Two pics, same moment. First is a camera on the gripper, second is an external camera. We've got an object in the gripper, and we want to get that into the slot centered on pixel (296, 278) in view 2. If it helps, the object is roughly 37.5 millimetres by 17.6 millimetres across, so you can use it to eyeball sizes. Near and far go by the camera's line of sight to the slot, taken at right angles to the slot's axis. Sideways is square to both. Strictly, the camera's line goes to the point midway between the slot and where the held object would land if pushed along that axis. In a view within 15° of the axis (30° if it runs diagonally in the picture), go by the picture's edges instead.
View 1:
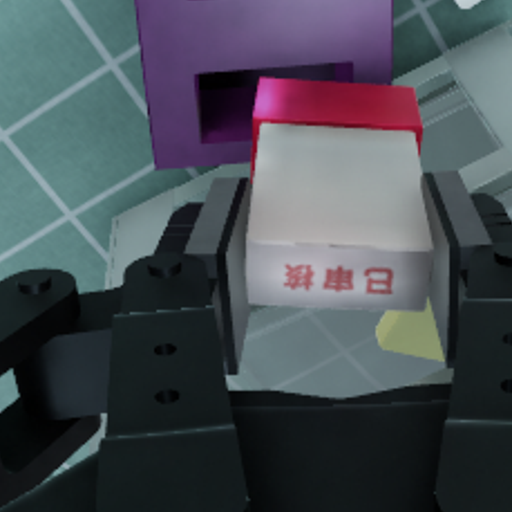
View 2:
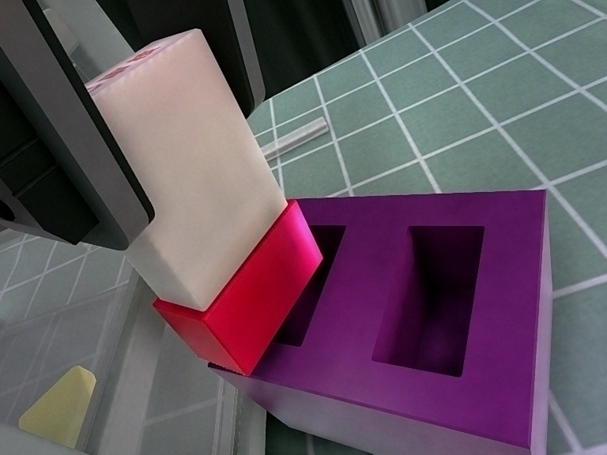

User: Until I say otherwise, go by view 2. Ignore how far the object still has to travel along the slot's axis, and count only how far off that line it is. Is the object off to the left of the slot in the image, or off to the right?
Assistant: It's off to the left.
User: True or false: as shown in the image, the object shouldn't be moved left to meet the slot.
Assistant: True
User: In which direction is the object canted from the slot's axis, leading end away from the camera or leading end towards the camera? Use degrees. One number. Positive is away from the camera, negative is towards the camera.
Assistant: -4
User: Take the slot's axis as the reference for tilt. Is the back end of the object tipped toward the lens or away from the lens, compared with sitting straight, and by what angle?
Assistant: Away from the lens, 4°
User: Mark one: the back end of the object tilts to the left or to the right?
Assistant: right
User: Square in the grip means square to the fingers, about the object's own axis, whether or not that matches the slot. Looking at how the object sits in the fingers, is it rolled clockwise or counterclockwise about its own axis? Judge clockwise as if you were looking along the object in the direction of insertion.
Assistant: Clockwise
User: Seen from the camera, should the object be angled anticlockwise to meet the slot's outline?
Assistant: Yes
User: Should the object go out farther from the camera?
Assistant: Yes
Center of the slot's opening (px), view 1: (275, 103)
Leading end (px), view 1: (334, 113)
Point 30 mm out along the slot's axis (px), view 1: (288, 165)
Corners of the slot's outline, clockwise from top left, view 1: (193, 73), (353, 61), (354, 131), (200, 144)
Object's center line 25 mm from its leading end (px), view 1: (335, 166)
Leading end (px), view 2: (264, 305)
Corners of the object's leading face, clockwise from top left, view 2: (275, 251), (324, 258), (249, 377), (197, 357)
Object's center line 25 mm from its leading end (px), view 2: (219, 235)
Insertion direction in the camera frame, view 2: [0.42, 0.63, 0.65]
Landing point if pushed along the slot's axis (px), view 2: (278, 320)
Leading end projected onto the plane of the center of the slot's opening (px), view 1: (329, 99)
